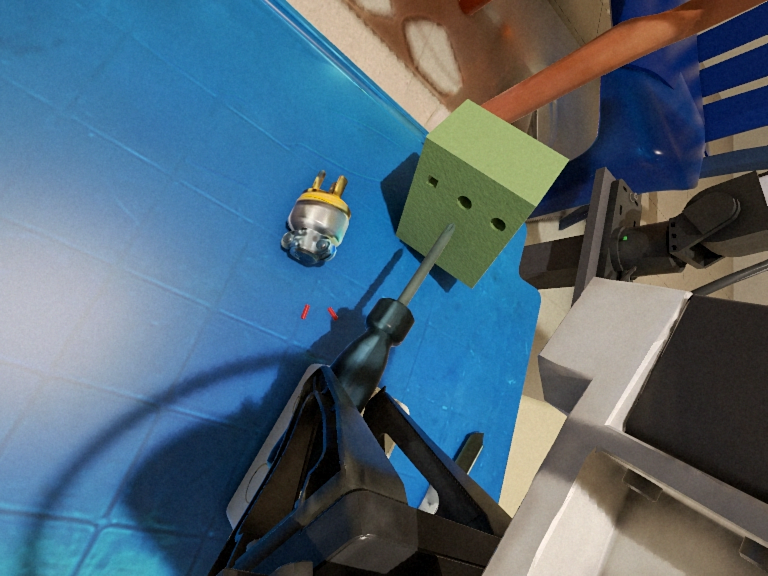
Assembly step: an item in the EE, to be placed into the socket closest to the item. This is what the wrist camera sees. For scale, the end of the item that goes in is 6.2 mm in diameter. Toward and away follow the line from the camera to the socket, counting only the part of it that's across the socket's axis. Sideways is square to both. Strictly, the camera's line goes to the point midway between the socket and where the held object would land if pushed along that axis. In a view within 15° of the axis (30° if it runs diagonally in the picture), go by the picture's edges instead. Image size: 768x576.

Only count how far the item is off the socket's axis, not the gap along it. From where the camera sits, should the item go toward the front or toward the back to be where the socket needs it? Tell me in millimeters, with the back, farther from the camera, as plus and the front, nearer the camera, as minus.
-1.7 mm
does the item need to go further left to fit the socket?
yes
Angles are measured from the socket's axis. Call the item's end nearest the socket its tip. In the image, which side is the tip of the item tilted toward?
Left
